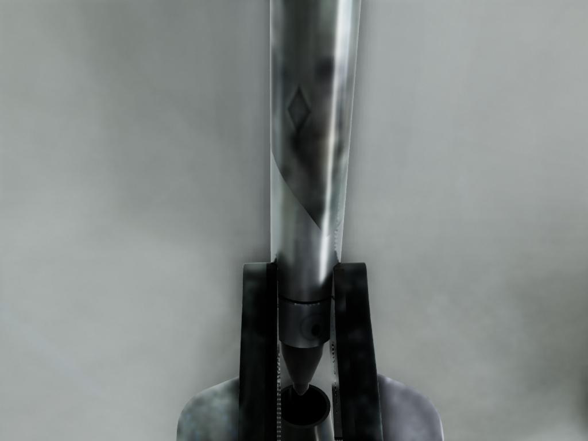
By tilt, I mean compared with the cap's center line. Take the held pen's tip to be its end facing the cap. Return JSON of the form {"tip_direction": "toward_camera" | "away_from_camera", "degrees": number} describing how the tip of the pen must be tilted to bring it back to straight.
{"tip_direction": "toward_camera", "degrees": 2}
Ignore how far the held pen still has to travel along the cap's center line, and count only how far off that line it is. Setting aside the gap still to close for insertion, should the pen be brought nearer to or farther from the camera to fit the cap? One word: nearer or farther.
farther
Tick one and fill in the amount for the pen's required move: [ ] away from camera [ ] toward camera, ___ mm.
Away from camera, 2.5 mm
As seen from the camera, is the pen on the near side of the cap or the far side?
near
